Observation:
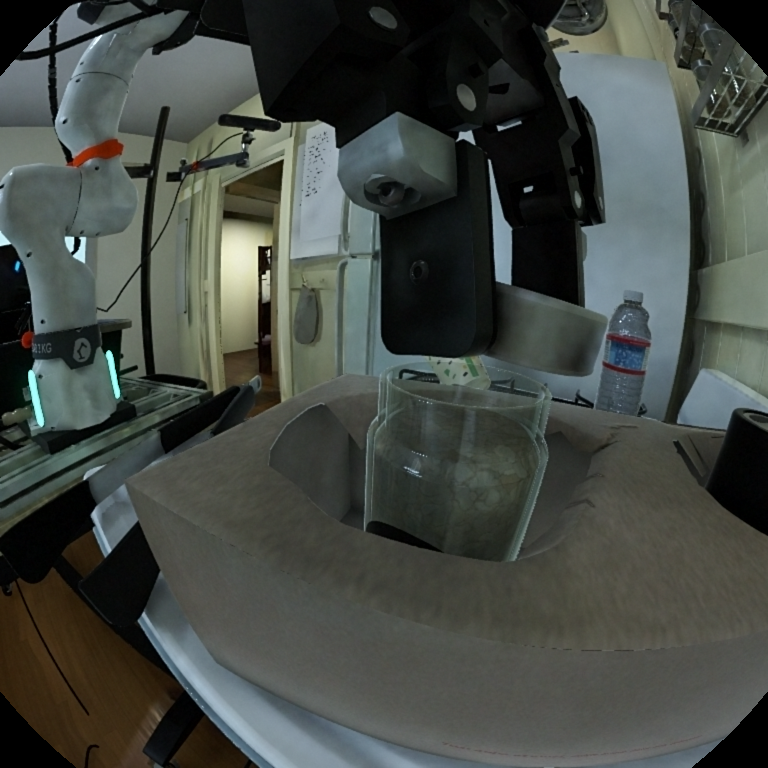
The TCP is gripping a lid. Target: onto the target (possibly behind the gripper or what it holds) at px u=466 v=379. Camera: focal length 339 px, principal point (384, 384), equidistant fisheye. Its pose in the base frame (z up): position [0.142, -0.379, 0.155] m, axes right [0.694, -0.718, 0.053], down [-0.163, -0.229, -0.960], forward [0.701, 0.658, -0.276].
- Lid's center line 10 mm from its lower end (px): (513, 299)
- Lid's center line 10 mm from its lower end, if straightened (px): (507, 297)

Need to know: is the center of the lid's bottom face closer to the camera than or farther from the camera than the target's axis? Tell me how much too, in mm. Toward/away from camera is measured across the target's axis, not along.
Farther, 6.3 mm
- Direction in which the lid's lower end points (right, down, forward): [-0.18, 0.91, 0.36]

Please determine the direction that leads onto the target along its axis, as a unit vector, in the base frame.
[0.00, 0.00, -1.00]

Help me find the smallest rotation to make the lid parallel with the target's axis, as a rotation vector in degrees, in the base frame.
[-9, -1, 0]

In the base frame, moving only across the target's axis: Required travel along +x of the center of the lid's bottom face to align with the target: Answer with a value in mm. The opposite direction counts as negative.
-8.8

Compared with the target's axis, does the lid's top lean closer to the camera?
Yes

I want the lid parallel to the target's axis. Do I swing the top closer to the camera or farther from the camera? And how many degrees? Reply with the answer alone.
Farther, 2.9°
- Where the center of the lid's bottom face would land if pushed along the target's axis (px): (497, 377)

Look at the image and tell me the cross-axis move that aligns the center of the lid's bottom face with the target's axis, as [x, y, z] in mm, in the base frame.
[-8.8, 3.7, 0.0]

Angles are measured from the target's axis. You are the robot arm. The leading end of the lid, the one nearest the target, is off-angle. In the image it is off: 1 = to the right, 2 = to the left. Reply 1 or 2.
2
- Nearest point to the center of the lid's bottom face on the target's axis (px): (470, 339)
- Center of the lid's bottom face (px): (502, 340)
